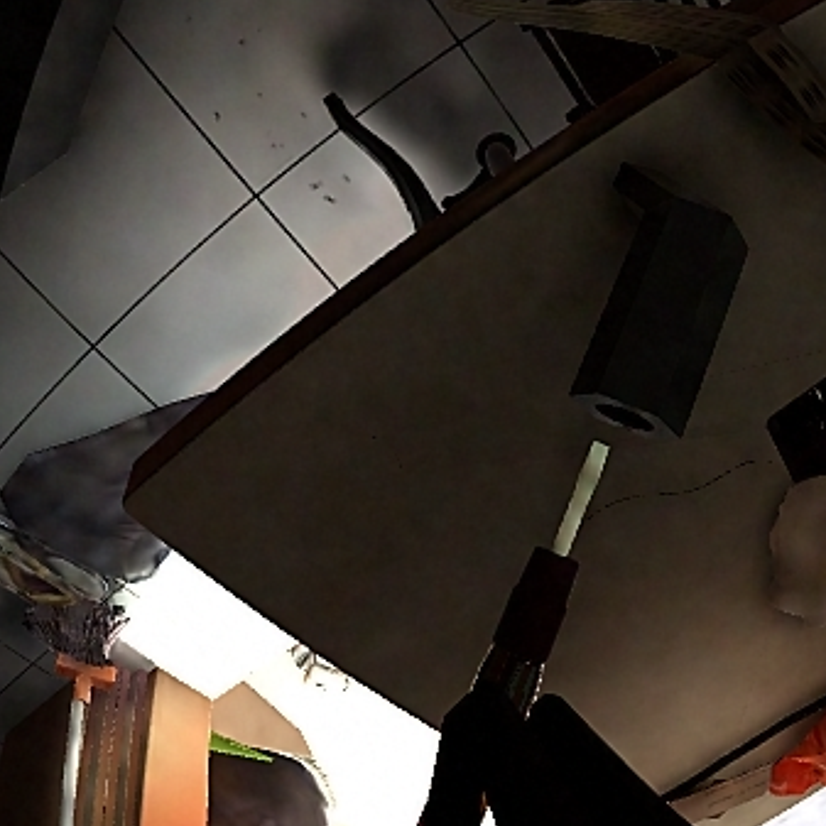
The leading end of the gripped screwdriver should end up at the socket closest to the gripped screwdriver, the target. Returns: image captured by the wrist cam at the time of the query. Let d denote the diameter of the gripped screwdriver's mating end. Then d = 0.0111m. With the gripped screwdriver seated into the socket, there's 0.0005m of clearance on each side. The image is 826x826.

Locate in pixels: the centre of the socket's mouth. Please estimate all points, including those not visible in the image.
(624, 417)
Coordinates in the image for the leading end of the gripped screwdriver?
(602, 444)
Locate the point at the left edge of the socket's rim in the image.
(594, 405)
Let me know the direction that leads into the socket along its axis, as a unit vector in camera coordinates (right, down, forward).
[0.37, -0.91, 0.19]
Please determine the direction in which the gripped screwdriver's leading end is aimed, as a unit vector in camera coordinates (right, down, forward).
[0.37, -0.92, 0.12]
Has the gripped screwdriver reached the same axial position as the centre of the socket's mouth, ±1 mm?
no
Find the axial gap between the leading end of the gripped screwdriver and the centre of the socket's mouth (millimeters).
6.8 mm
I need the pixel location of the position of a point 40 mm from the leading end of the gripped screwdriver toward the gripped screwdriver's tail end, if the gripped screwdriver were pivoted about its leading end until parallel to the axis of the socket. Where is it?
(521, 643)
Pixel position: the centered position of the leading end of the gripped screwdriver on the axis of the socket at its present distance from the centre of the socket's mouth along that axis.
(611, 449)
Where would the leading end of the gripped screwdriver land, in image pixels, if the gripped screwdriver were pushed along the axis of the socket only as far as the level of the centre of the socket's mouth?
(615, 411)
